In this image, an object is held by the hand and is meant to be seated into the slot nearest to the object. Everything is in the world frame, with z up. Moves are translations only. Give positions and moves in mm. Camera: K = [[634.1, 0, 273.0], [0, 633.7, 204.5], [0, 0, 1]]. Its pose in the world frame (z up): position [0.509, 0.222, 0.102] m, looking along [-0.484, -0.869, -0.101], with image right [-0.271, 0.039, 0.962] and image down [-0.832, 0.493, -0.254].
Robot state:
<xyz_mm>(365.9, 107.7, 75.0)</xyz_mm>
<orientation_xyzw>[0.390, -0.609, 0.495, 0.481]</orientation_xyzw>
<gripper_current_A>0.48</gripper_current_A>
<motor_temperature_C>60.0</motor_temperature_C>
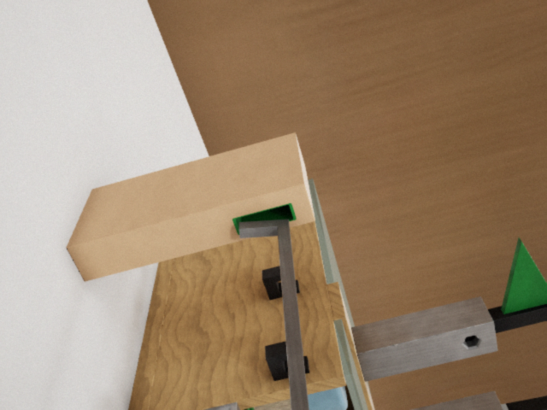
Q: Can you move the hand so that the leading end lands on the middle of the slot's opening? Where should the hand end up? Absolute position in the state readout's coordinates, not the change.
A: (367.8, 106.1, 75.7)
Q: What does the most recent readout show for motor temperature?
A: 60.0 C
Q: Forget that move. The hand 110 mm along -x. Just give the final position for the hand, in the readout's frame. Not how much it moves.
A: (255.9, 107.7, 75.0)
